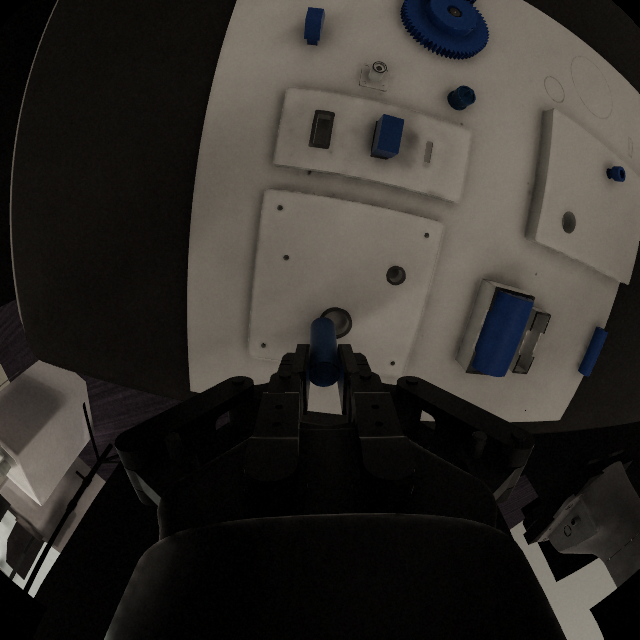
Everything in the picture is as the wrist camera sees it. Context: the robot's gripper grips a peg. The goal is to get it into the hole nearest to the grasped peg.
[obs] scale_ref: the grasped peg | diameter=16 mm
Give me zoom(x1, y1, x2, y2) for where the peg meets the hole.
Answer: zoom(250, 250, 360, 360)
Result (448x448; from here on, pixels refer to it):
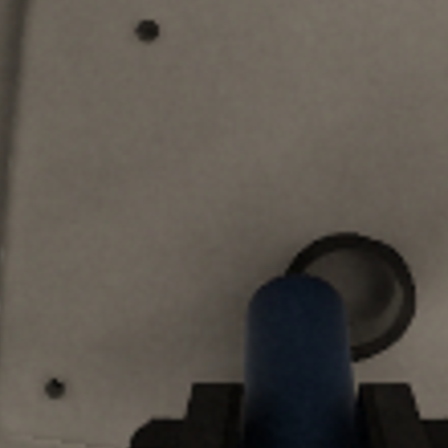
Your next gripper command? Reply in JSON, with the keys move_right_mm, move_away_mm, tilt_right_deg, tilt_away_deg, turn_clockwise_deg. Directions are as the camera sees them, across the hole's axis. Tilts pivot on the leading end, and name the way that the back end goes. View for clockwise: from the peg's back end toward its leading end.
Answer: {"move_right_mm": 8.4, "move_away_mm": -1.5, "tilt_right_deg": 1, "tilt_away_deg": -5, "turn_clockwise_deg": 0}
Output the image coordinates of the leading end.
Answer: [296, 317]
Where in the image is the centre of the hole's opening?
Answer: [348, 300]
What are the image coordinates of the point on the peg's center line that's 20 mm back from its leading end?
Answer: [298, 383]
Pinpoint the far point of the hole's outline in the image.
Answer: [352, 349]
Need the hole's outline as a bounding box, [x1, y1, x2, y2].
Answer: [293, 249, 401, 348]
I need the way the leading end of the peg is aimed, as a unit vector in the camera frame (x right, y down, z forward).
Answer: [0.00, -0.45, 0.89]
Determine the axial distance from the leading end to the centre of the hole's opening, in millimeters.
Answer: 1.3
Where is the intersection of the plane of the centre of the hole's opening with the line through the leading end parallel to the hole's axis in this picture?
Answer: [296, 313]
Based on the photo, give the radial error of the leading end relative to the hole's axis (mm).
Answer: 8.5
